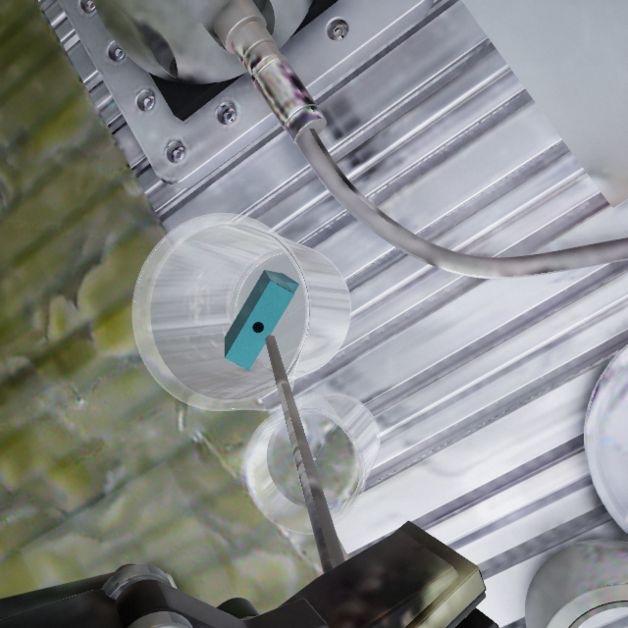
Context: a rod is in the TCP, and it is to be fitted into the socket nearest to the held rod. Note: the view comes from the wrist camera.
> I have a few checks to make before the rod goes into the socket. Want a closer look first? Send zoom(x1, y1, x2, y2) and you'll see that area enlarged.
zoom(230, 290, 330, 390)
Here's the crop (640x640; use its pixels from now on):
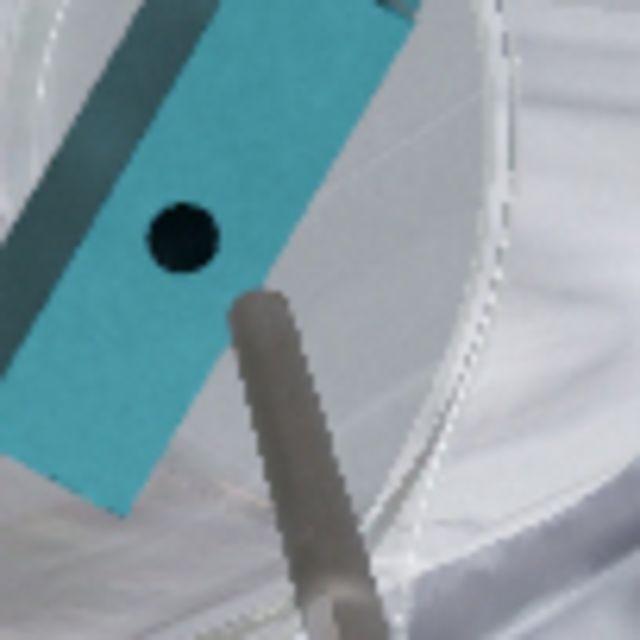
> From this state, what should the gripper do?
Tilt the rod's tail end 3 degrees up in the image, pivoting on its leading end. Move the rod 5.3 mm left and 3.6 mm up in the image. Then slide it straight in.
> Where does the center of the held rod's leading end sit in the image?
(257, 311)
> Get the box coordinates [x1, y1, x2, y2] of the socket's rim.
[146, 202, 219, 274]
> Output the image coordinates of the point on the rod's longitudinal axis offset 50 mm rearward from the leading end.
(316, 522)
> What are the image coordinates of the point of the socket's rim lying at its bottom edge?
(183, 274)
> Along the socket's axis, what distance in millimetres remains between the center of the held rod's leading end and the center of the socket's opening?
Can't tell exactly from nearly end-on: probably 0 to 27 mm. A look from the side would settle it.
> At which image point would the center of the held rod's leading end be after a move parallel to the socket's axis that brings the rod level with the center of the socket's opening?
(246, 278)
